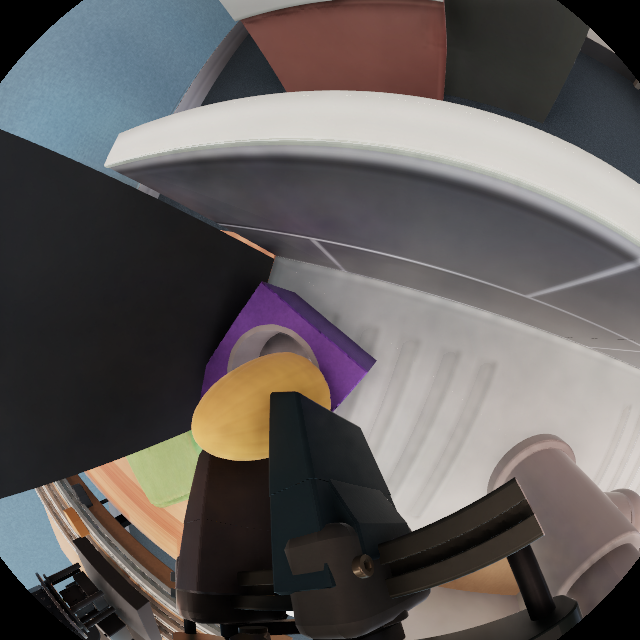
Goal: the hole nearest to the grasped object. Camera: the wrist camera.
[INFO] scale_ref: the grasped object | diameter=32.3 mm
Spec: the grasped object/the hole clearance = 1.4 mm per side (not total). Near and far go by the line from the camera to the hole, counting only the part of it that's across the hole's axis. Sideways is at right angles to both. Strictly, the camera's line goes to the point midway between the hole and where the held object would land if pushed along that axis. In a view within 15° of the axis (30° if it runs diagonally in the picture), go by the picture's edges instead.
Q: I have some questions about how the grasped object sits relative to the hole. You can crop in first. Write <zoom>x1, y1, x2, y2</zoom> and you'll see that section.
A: <zoom>130, 310, 370, 550</zoom>
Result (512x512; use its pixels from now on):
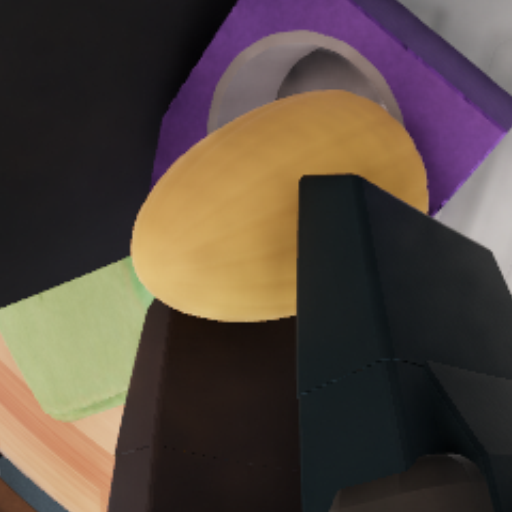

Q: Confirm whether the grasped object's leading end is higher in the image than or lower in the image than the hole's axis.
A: lower

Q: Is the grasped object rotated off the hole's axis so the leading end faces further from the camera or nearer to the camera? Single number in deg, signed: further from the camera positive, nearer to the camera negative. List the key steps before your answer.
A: Leading end at [335, 187]
30 mm back along its center line: [220, 235]
If it were straight, that would be at [236, 241]
The difference has a component of 12.1 px further from the camera
At about 6.34 px/mm, that's 12.1 / 6.34 = 1.9 mm
Its rear end leans asin(1.9 / 30) = 4° that way, so its leading end points nearer to the camera
Answer: -4

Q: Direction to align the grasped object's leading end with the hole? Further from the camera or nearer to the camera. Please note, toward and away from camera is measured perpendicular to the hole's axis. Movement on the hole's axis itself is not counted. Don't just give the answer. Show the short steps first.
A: Leading end at [335, 187], hole at [298, 142]
Gap along the axis ≈ 4.8 mm
Pushed straight in, it lands at [346, 181]
Its miss has a component of 27.8 px nearer to the camera
Scale that way ≈ 5.08 px/mm
Offset = 27.8 / 5.08 = 5.5 mm
Answer: further

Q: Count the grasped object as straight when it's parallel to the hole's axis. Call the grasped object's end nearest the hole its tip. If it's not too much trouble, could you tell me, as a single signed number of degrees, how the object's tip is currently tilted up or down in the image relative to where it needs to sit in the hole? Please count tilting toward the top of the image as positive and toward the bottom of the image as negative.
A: -3°
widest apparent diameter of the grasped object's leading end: 196 px
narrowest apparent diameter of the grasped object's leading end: 168 px
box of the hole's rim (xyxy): [217, 43, 393, 237]
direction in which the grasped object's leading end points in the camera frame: [0.36, 0.05, 0.93]
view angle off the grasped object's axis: 31 degrees
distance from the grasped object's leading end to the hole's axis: 10.9 mm
